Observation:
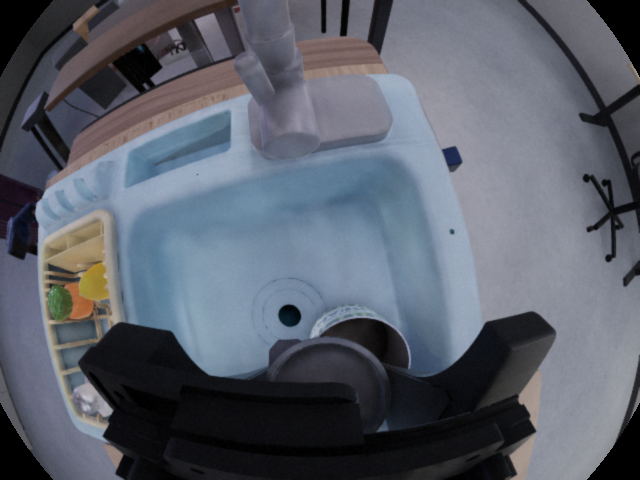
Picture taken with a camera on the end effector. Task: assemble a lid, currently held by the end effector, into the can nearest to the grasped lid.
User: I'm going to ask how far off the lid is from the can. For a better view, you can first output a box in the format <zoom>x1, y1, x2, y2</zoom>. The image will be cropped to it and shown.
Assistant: <zoom>160, 170, 470, 480</zoom>
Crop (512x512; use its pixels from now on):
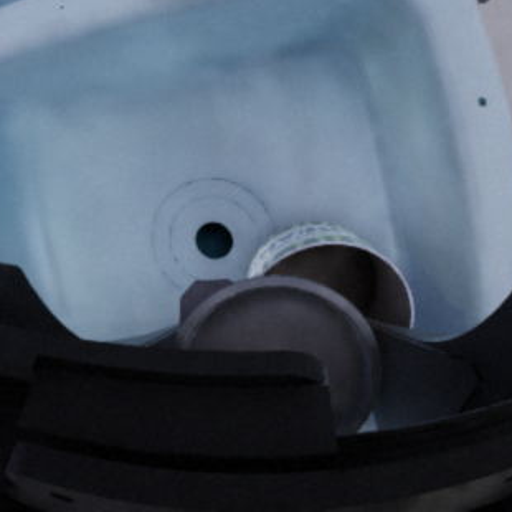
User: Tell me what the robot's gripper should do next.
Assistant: Swing the lid's tail end 13° farther from the camera, pivoting on its leading end. Move the lid 20 mm right and 8 mm closer to the camera. Then guide it straight in.
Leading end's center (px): (275, 370)
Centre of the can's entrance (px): (328, 326)
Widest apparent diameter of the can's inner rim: 172 px
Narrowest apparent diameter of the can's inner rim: 150 px
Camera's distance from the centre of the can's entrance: 14.7 cm
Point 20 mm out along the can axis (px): (338, 349)
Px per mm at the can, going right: 2.9
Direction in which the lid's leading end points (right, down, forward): [0.02, 0.35, 0.94]
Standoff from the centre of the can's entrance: 11 mm
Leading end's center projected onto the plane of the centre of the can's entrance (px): (274, 356)
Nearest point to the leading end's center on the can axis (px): (333, 338)
